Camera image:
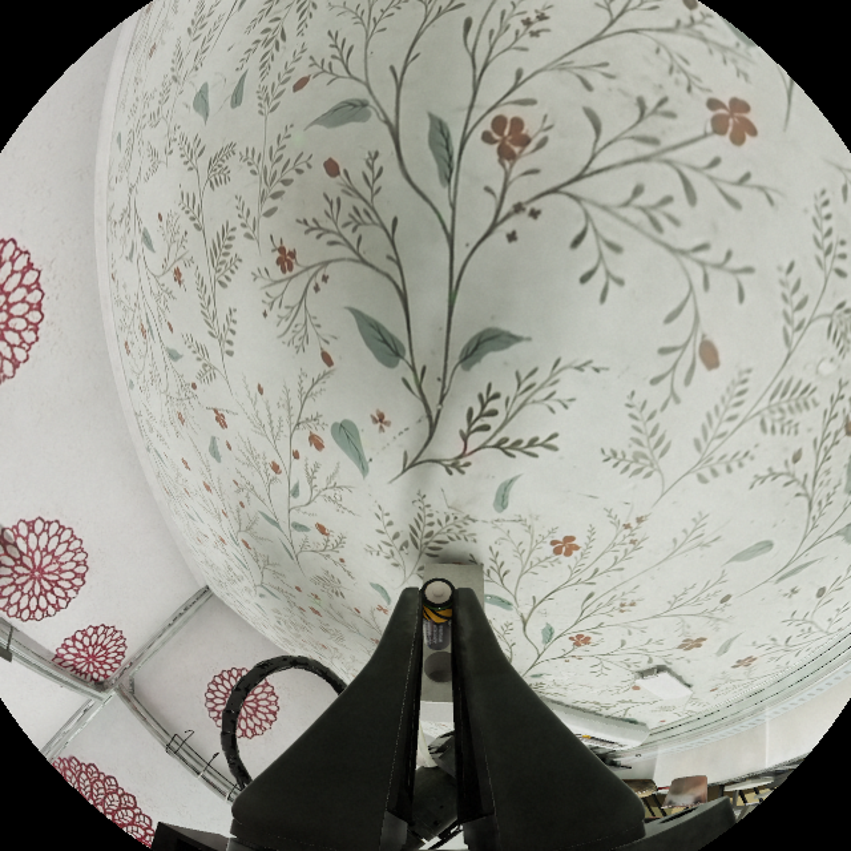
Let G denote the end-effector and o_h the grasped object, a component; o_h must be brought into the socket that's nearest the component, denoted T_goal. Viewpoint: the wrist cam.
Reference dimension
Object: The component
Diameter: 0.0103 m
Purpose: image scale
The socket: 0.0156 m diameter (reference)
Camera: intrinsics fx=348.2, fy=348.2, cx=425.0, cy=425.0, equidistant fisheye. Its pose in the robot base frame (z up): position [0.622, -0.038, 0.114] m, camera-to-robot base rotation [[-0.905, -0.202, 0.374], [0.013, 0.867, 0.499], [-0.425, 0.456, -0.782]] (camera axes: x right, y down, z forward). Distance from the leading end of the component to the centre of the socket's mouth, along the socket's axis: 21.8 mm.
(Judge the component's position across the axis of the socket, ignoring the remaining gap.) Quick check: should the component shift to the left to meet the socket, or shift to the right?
It should shift to the right.
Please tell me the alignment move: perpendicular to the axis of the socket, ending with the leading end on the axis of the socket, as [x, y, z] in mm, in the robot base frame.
[-3.5, 0.0, 2.7]
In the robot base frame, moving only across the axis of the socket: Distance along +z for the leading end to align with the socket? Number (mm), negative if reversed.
2.7
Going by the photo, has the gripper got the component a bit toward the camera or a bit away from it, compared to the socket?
A bit away from the camera, 3.8 mm.
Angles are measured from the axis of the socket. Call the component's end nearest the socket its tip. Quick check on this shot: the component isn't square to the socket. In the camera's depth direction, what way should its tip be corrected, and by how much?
Toward the camera, 6°
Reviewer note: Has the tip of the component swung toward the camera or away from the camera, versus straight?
The tip has swung 6° away from the camera.
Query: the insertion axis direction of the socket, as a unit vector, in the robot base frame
[0.00, 1.00, 0.00]
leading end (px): (437, 639)
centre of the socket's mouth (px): (441, 666)
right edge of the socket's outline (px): (460, 667)
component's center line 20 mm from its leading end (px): (437, 621)
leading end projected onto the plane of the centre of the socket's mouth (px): (437, 658)
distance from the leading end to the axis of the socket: 4.4 mm
